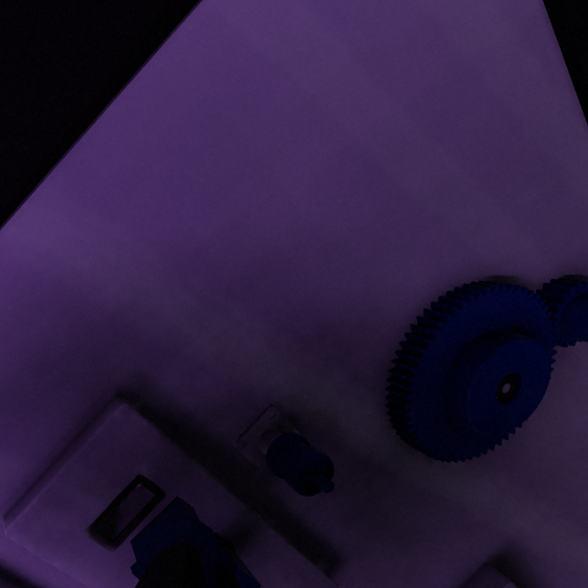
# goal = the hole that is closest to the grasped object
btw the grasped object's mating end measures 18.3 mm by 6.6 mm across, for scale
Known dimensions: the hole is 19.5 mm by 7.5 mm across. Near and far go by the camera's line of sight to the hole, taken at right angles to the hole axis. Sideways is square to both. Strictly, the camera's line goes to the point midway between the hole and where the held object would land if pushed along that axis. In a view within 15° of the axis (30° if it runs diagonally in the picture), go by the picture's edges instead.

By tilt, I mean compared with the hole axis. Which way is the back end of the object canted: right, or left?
It's canted left.

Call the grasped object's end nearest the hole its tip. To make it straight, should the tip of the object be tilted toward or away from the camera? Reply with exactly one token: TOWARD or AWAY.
AWAY

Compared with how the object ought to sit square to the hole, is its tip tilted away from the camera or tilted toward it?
Toward it

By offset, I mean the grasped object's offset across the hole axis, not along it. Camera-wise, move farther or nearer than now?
Farther

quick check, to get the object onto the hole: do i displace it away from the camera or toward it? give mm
away from the camera, 2.0 mm

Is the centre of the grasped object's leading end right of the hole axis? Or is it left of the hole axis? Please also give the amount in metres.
right, 0.0071 m

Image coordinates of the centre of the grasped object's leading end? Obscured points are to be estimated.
(161, 524)

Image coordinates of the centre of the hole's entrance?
(125, 513)

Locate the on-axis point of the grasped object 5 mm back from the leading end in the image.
(166, 536)

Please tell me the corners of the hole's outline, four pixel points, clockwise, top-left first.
(139, 482), (156, 496), (112, 543), (94, 531)

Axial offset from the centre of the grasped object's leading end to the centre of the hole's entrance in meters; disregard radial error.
0.0157 m

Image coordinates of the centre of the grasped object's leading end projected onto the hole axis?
(141, 543)

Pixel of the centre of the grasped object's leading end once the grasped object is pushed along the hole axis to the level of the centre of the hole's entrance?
(143, 496)

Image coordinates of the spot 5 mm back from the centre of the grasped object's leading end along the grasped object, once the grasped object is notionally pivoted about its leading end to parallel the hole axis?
(167, 534)

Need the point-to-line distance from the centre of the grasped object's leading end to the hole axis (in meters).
0.0074 m
